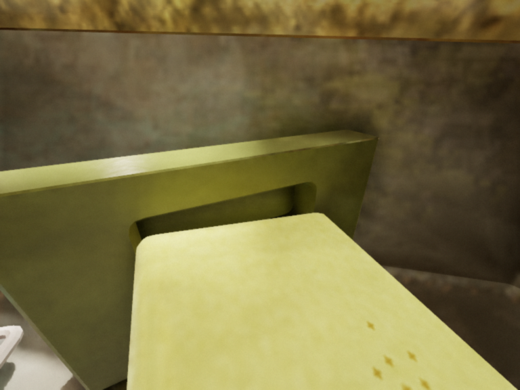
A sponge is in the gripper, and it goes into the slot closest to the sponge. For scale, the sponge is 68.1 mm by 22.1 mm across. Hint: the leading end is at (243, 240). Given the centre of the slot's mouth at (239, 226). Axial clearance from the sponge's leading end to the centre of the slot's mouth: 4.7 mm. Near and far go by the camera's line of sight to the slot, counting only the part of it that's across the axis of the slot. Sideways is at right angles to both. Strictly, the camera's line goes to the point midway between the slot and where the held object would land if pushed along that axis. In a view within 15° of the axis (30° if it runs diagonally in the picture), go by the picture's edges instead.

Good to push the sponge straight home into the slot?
No. Tilt the sponge's rear end 3 degrees right and 4 degrees toward the camera, pivoting on its leading end. Turn it 8 degrees counterclockwise, as seen from its rear end. Move the sponge 2 mm right and 3 mm toward the camera. Then guide it straight in.
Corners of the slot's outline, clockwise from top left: (123, 222), (318, 179), (311, 228), (145, 282)
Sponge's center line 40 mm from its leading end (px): (301, 355)
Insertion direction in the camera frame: [-0.42, -0.42, 0.80]
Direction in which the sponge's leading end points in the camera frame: [-0.40, -0.50, 0.77]
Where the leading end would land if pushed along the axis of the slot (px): (238, 233)
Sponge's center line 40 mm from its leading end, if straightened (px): (307, 346)
